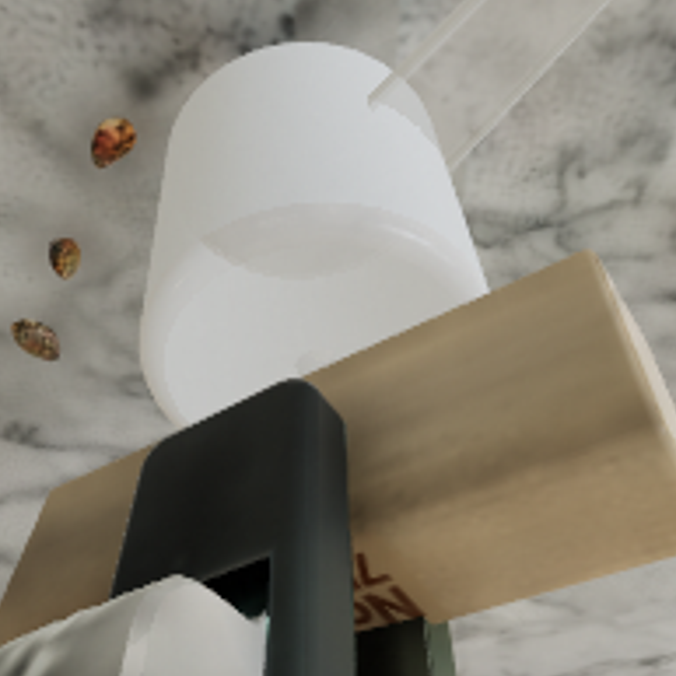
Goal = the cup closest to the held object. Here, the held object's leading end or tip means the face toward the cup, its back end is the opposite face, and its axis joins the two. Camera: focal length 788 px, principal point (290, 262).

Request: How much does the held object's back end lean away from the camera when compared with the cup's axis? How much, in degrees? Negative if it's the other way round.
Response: -4
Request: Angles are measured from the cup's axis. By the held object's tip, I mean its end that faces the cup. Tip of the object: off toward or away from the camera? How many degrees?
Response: Away, 4°
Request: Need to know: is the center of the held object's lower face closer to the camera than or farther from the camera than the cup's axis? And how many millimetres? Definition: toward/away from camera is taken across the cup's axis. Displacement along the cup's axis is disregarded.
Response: Farther, 2.9 mm
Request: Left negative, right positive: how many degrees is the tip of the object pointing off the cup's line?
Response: 7°
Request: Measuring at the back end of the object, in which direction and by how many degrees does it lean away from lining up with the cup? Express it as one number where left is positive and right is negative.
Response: +7°
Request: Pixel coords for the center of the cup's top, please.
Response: (318, 369)
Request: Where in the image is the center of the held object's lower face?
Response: (312, 424)
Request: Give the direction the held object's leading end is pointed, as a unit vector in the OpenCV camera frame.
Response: [0.10, -0.55, 0.83]
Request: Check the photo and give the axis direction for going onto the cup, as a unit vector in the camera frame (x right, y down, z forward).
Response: [-0.03, -0.60, 0.80]
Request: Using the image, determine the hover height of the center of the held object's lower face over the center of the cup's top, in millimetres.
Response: 6.1 mm
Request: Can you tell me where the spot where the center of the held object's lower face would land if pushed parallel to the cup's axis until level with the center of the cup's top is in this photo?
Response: (309, 386)
